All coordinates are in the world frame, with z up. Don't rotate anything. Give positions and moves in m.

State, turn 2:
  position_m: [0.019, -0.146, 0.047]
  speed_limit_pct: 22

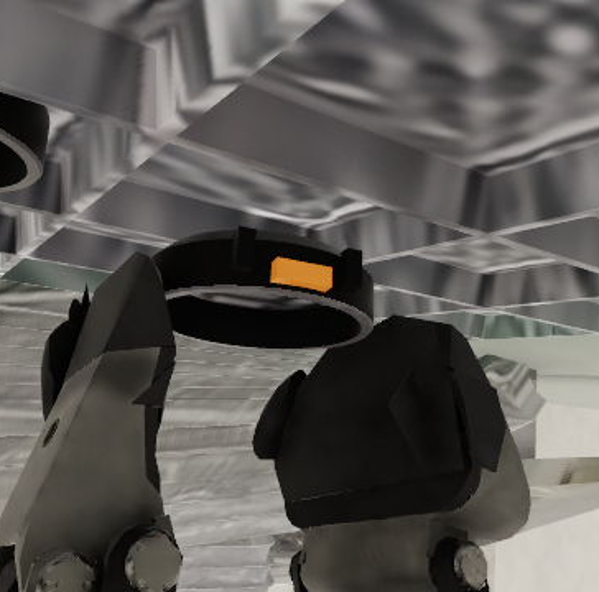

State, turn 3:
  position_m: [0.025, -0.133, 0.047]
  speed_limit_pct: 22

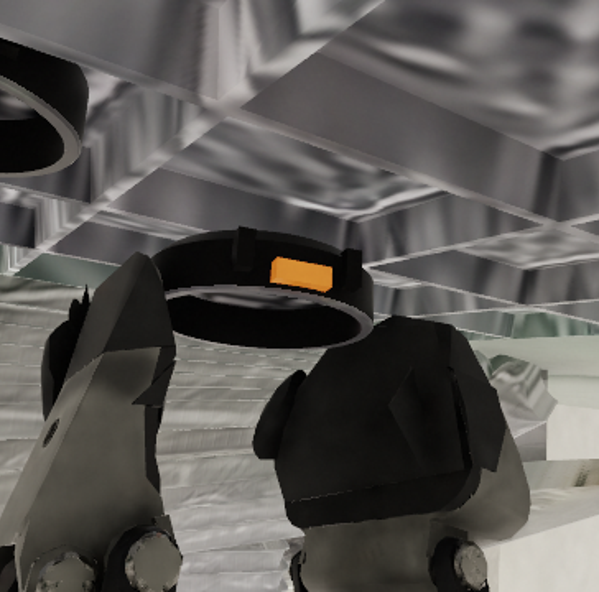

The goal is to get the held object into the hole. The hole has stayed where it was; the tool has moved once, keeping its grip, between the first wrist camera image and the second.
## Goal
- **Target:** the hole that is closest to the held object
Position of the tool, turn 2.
[0.019, -0.146, 0.047]
